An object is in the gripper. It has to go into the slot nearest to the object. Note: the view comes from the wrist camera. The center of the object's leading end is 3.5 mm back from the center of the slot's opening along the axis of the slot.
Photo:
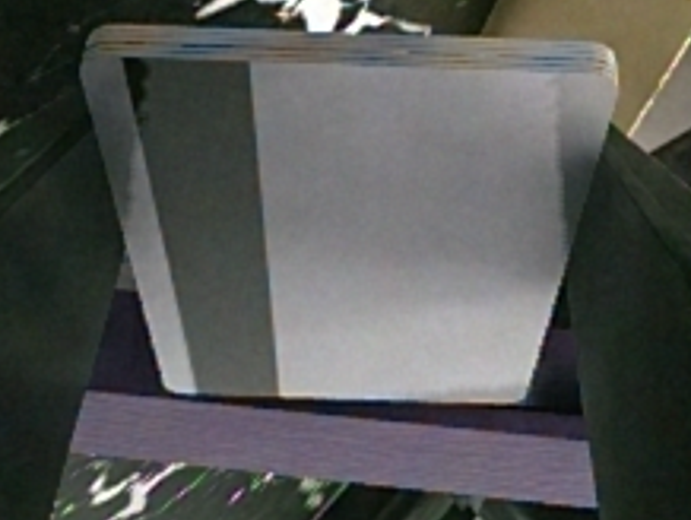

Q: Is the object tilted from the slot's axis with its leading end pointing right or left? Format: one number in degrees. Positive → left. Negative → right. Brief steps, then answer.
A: Leading end at (346, 385)
50 mm back along its center line: (349, 224)
If it were straight, that would be at (313, 259)
The difference has a component of 40.3 px right
At about 8.36 px/mm, that's 40.3 / 8.36 = 4.8 mm
Its tail end leans asin(4.8 / 50) = 6° that way, so its leading end points left
Answer: 6
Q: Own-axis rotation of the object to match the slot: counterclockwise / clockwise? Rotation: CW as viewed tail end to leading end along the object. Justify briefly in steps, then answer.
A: Across its leading end, its midline runs from (173, 379) to (518, 390)
Matched to the slot, that would run from (176, 364) to (518, 406)
So it's rolled about 5° counterclockwise
Answer: Clockwise
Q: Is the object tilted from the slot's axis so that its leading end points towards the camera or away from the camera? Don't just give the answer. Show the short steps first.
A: If it were straight, the object would be seen about 16° from end-on
It's seen about 21° from end-on
Its tail end leans 21 - 16 = 5° away from the camera, so its leading end points towards the camera
Answer: Towards
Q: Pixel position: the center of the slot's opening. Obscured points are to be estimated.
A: (429, 376)
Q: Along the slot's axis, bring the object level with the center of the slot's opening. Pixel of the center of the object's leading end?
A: (348, 391)
